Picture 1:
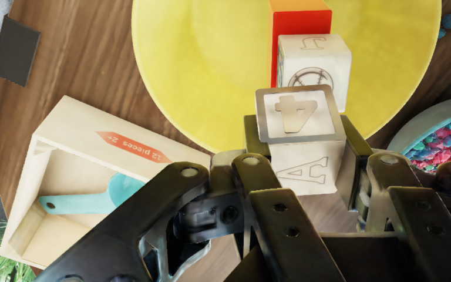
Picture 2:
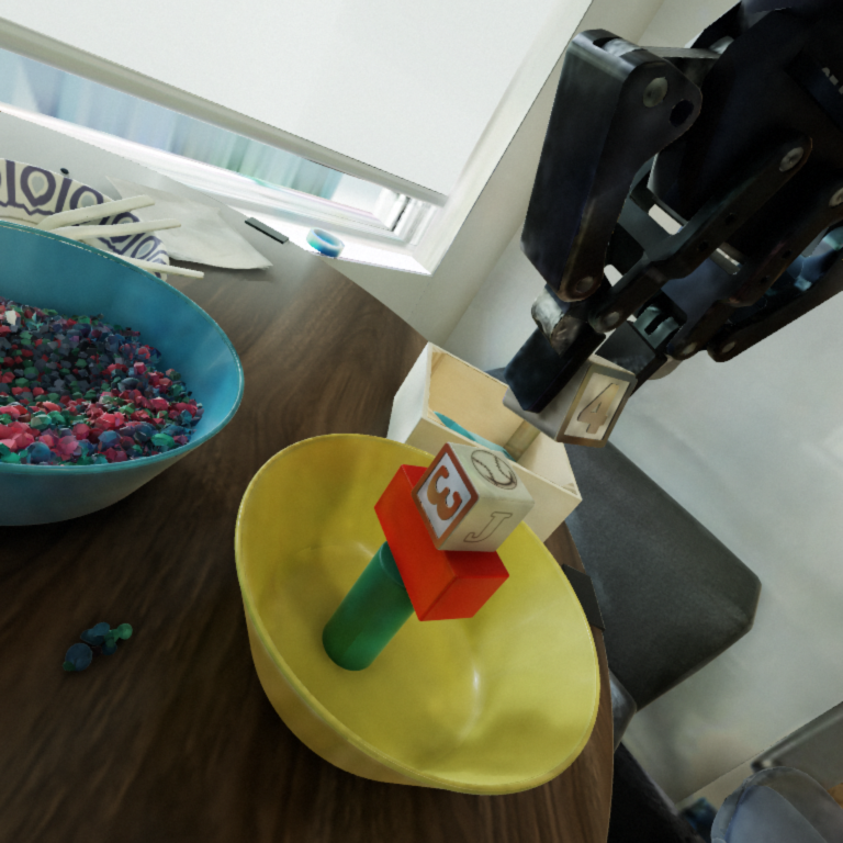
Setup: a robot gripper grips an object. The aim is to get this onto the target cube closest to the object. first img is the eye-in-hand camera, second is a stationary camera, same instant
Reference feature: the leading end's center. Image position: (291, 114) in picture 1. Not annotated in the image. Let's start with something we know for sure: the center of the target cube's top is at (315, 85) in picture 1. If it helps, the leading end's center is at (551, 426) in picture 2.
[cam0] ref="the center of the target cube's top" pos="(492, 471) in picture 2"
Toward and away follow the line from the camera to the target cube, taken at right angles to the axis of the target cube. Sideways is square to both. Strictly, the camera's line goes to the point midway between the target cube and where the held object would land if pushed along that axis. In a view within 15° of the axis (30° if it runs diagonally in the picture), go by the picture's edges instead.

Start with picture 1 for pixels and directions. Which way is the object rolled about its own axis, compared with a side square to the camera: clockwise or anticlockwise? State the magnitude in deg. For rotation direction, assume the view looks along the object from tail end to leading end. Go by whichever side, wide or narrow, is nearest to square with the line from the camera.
10° clockwise
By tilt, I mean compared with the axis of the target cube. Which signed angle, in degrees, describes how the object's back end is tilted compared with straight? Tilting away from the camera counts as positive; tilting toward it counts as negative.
+14°
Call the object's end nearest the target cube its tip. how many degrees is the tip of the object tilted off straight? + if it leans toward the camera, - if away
+14°
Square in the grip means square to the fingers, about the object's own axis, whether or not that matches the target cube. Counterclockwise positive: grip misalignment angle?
+6°
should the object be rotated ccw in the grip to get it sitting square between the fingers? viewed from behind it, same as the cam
no
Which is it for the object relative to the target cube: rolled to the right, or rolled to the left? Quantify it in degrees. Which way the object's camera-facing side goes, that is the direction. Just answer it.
3° left
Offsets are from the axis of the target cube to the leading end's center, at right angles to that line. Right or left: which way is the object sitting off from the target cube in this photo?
left
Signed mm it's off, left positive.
13.6 mm
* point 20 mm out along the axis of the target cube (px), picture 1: (323, 104)
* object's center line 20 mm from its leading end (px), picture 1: (298, 149)
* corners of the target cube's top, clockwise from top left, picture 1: (283, 55), (353, 53), (345, 113), (280, 114)
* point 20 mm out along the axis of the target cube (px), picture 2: (522, 433)
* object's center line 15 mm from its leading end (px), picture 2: (568, 391)
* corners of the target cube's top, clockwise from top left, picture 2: (446, 439), (502, 450), (537, 503), (479, 497)
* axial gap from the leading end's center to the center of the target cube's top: 24.6 mm
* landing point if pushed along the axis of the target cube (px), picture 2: (514, 471)
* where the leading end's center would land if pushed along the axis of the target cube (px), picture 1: (285, 89)
